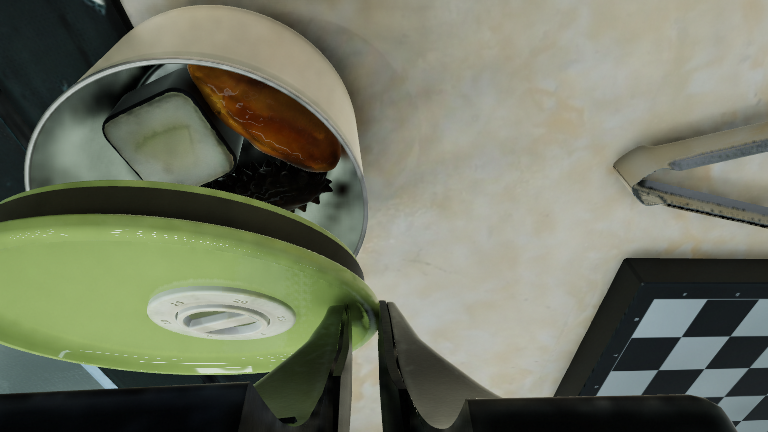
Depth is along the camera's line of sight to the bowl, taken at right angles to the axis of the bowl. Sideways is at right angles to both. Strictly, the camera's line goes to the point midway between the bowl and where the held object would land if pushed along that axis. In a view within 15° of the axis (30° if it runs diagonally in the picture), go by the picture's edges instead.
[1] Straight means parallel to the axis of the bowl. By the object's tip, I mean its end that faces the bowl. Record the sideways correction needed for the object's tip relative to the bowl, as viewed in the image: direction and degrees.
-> Right, 7°
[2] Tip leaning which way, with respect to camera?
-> Toward the camera.
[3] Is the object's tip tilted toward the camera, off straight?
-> Yes.
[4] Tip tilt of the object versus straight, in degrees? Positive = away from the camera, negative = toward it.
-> -21°
